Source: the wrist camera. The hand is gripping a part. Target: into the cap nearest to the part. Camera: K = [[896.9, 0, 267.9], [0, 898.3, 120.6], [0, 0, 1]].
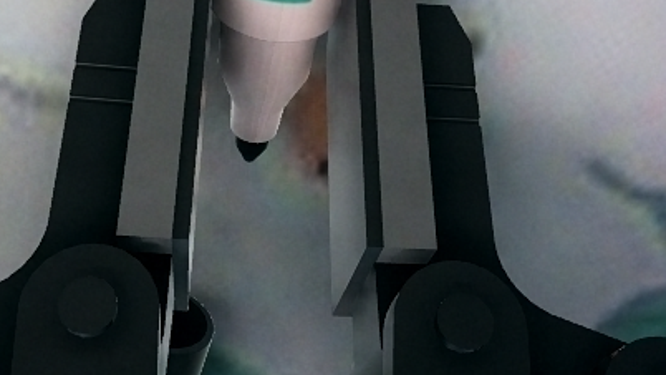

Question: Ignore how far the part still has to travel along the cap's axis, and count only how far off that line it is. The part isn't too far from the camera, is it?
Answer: Yes, it is.

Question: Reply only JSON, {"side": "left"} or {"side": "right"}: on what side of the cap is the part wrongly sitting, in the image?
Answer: {"side": "right"}

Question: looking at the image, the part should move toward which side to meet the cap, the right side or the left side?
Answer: the left side

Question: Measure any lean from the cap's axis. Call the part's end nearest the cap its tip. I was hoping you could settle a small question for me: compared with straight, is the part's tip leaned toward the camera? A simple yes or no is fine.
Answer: No

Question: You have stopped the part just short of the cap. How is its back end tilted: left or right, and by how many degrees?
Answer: Left, 7°

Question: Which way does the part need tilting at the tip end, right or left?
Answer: Left
